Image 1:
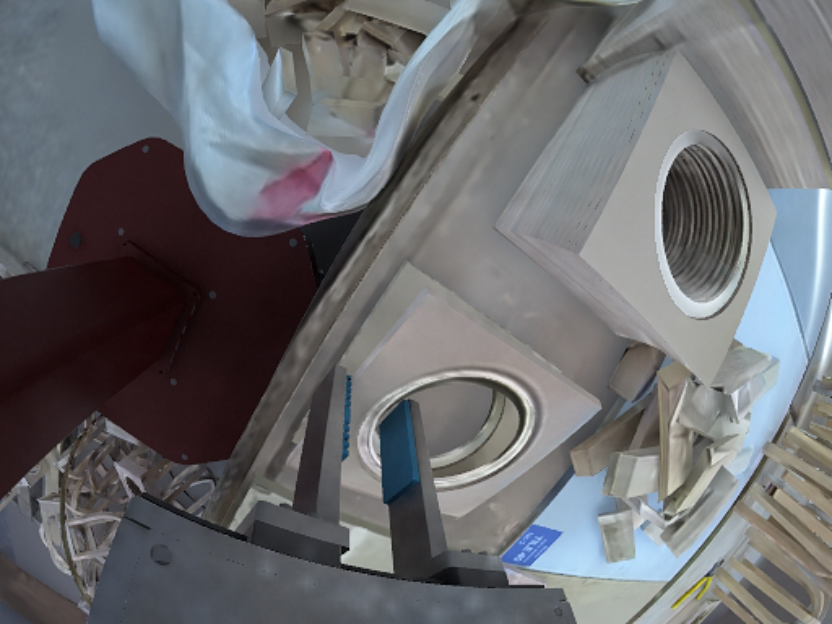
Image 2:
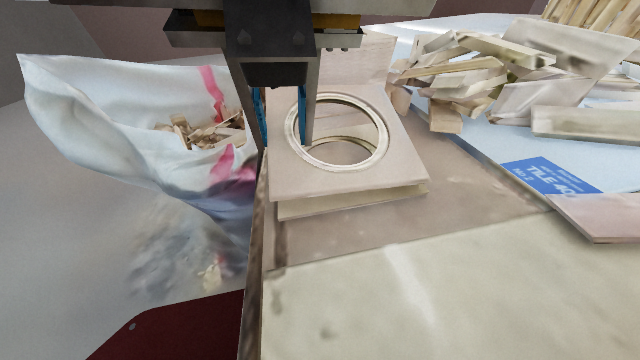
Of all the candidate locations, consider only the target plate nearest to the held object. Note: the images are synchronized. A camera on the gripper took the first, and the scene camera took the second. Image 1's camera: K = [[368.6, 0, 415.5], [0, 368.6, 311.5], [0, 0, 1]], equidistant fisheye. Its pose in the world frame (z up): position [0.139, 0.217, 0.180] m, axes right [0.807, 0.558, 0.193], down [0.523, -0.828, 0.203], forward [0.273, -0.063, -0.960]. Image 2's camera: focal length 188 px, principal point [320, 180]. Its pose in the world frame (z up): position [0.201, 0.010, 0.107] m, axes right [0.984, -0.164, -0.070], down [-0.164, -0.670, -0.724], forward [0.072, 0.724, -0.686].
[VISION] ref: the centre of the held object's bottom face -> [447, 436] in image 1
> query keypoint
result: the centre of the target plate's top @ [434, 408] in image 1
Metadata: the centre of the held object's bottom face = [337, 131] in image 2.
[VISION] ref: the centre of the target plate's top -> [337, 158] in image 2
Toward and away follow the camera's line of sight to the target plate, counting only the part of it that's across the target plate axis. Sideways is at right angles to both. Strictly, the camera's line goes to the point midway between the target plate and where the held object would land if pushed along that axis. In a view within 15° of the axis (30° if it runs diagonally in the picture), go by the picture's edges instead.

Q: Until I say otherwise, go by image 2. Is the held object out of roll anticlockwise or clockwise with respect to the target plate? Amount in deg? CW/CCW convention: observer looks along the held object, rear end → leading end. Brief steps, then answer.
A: Across its leading end, its midline runs from [267, 136] to [399, 127]
Matched to the target plate, that would run from [267, 135] to [399, 127]
So it's rolled about 0°
Final answer: 0°
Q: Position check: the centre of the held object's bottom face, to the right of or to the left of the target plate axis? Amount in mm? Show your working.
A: Leading end at [337, 131], target plate at [337, 158]
Gap along the axis ≈ 31.5 mm
Pushed straight on, it lands at [337, 159]
Its miss has a component of 0.2 px to the left
Scale that way ≈ 0.98 px/mm
Offset = 0.2 / 0.98 = 0.2 mm
Final answer: 0.2 mm left
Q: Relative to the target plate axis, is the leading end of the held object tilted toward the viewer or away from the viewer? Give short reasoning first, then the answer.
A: Leading end at [337, 131]
10 mm back along its center line: [339, 123]
If it were straight, that would be at [337, 121]
The difference has a component of 1.5 px toward the viewer
At about 0.54 px/mm, that's 1.5 / 0.54 = 2.8 mm
Its rear end leans asin(2.8 / 10) = 16° that way, so its leading end points away from the viewer
Final answer: away
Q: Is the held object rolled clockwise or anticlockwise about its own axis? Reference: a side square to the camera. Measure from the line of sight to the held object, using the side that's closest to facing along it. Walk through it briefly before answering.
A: Across its leading end, its midline runs from [267, 136] to [399, 127]
Square to the camera, that would run from [271, 117] to [404, 146]
So it's rolled about 22° anticlockwise
Final answer: anticlockwise
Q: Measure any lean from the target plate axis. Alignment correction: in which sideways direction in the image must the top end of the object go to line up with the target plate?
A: Left
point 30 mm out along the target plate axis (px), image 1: [448, 433]
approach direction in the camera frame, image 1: [-0.19, -0.20, 0.96]
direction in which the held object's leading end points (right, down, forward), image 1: [-0.10, -0.50, 0.86]
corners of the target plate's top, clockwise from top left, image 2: [277, 137], [373, 122], [430, 192], [276, 219]
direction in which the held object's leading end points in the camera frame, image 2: [-0.09, 0.50, 0.86]
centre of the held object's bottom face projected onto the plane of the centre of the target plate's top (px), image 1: [433, 409]
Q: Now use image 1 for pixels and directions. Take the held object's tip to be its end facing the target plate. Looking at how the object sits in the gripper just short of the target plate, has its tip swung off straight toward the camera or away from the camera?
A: Its tip has swung 14° toward the camera.
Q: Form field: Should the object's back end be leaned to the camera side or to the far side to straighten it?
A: The back end should be leaned 14° to the camera side.
